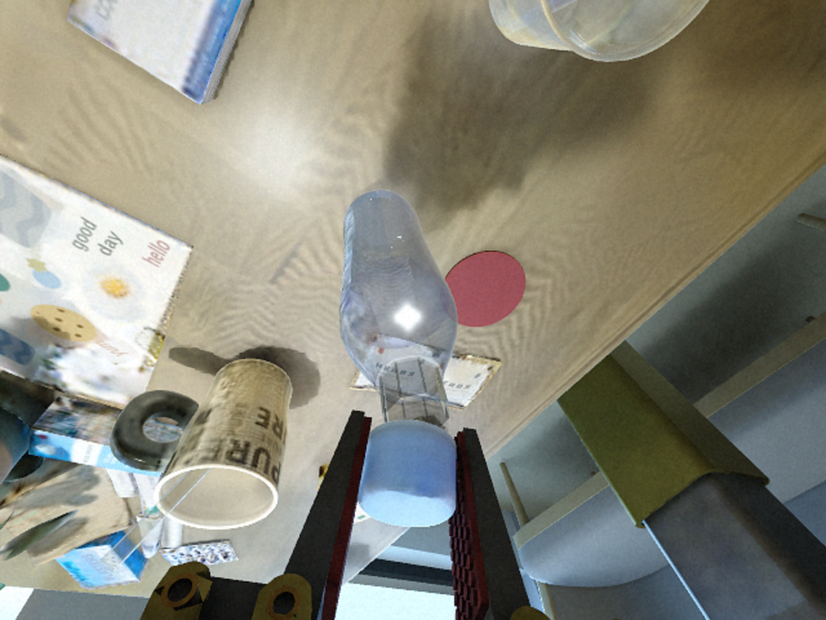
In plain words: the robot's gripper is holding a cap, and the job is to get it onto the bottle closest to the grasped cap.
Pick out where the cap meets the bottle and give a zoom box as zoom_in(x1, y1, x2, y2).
zoom_in(330, 390, 520, 580)
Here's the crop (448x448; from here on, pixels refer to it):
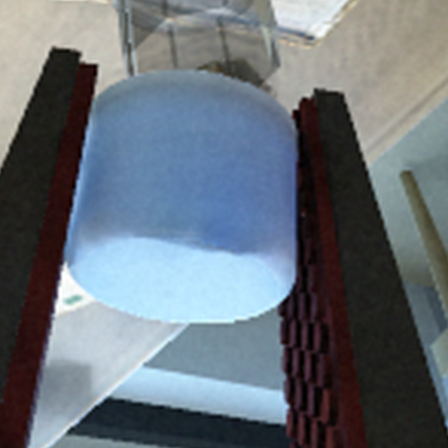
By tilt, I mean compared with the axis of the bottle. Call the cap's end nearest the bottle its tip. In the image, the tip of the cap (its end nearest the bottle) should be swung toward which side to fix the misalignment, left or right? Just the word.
left
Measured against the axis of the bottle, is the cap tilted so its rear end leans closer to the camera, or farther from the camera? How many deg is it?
Farther, 5°
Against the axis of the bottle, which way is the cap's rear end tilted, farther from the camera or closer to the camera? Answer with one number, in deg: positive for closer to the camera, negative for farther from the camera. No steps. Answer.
-5
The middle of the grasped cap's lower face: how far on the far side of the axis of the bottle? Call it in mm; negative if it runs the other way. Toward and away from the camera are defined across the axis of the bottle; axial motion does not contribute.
+3.3
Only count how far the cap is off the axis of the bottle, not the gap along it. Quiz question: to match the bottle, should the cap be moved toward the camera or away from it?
Toward it
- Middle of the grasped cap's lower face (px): (191, 125)
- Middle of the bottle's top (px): (203, 60)
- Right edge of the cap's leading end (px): (296, 127)
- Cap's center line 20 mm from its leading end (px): (179, 263)
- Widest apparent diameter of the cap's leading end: 210 px
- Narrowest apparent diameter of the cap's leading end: 111 px
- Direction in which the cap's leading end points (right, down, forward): [0.07, -0.64, 0.77]
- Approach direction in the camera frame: [-0.14, -0.54, 0.83]
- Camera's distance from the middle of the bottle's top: 13.9 cm
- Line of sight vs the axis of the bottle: 50°
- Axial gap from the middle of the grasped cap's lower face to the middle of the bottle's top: 9.0 mm
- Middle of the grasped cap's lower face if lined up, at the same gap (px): (212, 107)
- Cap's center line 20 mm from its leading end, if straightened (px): (211, 254)
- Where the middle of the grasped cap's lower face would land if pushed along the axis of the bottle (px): (183, 78)
